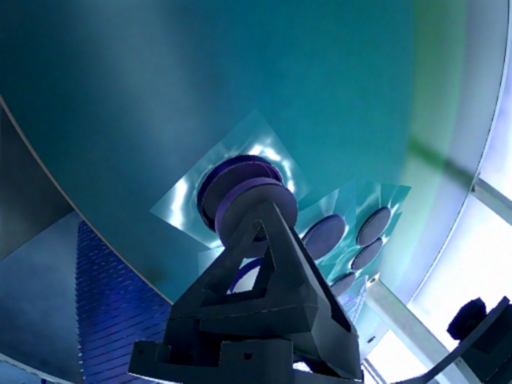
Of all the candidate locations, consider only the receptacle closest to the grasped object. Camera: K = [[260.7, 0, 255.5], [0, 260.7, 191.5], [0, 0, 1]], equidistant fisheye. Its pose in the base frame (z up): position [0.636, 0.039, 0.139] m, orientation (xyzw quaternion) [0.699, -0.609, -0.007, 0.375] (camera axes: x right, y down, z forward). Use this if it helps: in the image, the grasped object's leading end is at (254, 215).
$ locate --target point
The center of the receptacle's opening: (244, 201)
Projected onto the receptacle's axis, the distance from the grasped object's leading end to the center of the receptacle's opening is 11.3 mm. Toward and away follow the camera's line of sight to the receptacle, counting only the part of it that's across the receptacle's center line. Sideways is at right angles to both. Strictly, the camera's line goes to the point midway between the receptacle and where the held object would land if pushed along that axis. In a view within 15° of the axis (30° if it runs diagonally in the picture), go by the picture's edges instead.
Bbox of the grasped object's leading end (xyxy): [214, 177, 288, 249]
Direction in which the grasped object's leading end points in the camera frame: [-0.42, -0.40, 0.82]
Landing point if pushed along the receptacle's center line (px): (246, 205)
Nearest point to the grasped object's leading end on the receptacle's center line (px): (251, 211)
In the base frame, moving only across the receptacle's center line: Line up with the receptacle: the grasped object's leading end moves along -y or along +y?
+y
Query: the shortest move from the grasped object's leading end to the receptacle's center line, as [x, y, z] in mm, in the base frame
[3.7, 2.9, 0.0]
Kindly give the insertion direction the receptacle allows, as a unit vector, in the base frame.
[0.00, 0.00, -1.00]
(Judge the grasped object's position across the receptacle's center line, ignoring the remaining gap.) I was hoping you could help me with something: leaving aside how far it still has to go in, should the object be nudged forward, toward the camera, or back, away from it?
forward
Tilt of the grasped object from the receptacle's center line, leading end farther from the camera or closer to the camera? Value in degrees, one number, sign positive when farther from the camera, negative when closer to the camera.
9.5
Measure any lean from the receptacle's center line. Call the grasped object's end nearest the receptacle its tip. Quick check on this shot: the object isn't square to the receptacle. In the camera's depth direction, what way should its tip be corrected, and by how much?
Toward the camera, 9.5°
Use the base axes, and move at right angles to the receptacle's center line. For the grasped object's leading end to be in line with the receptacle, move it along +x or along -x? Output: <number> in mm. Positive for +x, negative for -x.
3.7
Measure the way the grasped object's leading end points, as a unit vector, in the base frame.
[-0.15, -0.08, -0.99]
